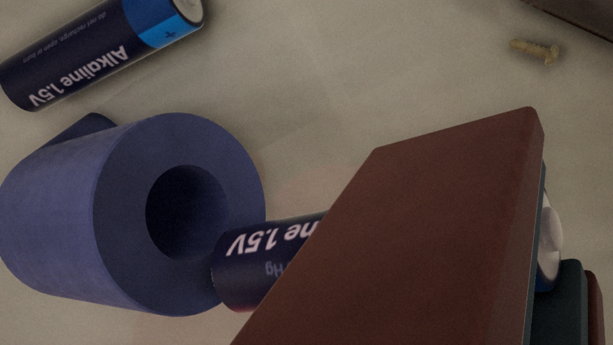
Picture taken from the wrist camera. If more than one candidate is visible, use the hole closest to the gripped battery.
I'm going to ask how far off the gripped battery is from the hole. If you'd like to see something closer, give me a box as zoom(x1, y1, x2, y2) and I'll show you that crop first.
zoom(0, 25, 320, 345)
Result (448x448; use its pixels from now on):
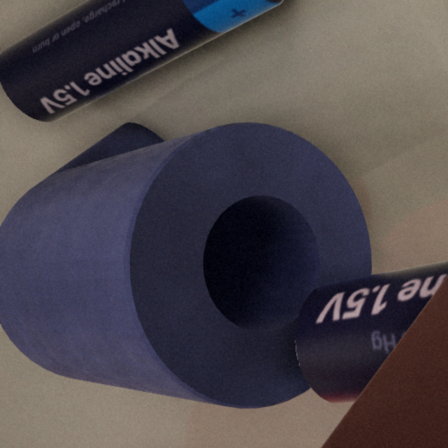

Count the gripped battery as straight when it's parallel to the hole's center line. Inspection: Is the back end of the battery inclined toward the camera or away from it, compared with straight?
The back end is inclined 9° away from the camera.

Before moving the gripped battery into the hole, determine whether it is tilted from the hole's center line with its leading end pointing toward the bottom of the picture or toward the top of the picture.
Down

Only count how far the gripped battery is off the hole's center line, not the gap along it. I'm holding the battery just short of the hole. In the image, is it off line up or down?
down

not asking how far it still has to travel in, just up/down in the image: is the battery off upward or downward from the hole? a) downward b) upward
a

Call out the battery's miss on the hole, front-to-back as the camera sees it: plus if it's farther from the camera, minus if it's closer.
+5.0 mm
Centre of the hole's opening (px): (264,263)
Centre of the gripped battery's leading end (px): (335,342)
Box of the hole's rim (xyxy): [203, 195, 319, 331]
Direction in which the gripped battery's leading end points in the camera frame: [-0.80, 0.19, 0.57]
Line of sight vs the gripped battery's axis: 47°
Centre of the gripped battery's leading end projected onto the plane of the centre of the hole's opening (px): (296,340)
